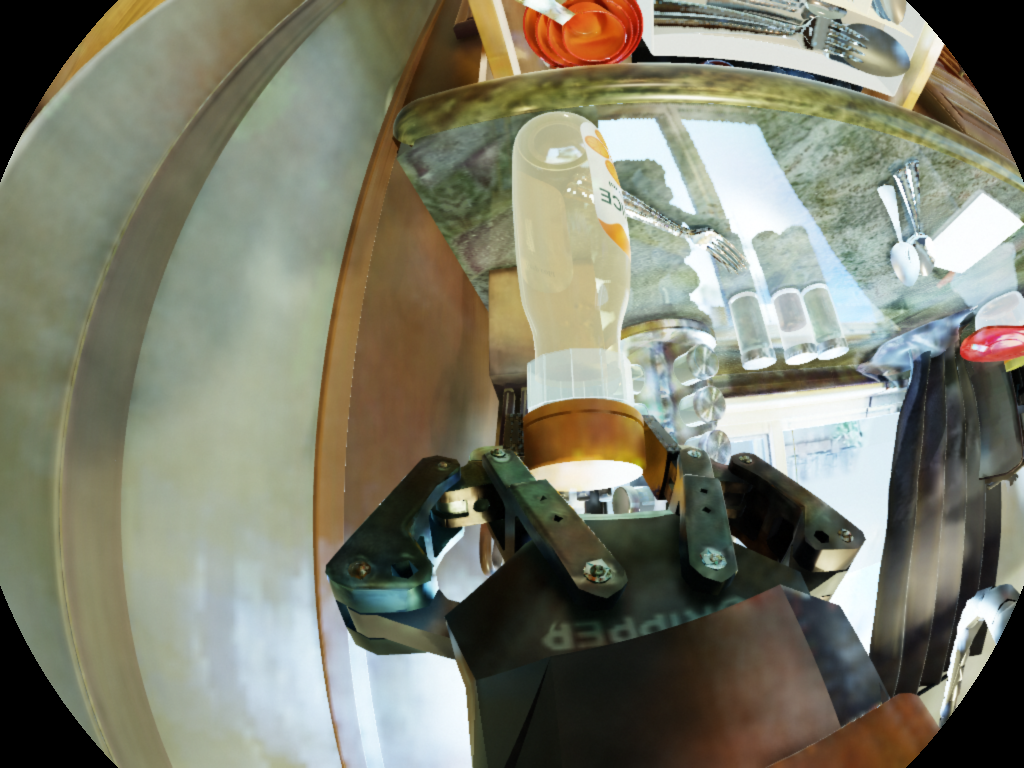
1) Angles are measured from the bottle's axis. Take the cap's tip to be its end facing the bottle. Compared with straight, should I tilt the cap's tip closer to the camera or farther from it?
Closer to the camera.

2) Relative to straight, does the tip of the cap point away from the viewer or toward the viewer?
away
